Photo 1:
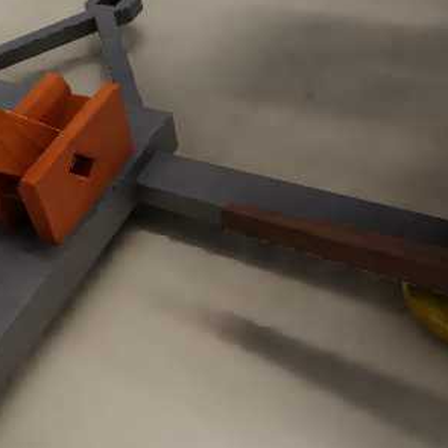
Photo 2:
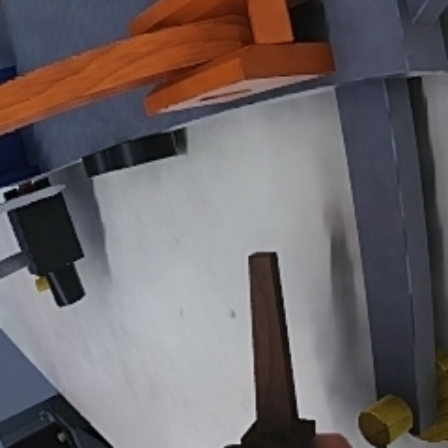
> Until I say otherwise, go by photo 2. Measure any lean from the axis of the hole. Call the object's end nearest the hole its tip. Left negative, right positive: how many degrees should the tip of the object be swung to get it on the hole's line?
-7°
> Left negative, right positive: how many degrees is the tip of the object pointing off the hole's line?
7°
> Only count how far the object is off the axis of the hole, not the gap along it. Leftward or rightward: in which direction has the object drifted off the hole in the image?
Rightward
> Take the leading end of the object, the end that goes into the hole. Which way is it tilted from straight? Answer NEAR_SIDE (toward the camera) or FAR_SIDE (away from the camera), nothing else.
FAR_SIDE
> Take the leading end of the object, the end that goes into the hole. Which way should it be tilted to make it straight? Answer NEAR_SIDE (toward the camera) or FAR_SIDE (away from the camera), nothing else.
NEAR_SIDE
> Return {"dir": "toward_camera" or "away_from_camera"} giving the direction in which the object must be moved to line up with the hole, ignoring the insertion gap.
{"dir": "toward_camera"}
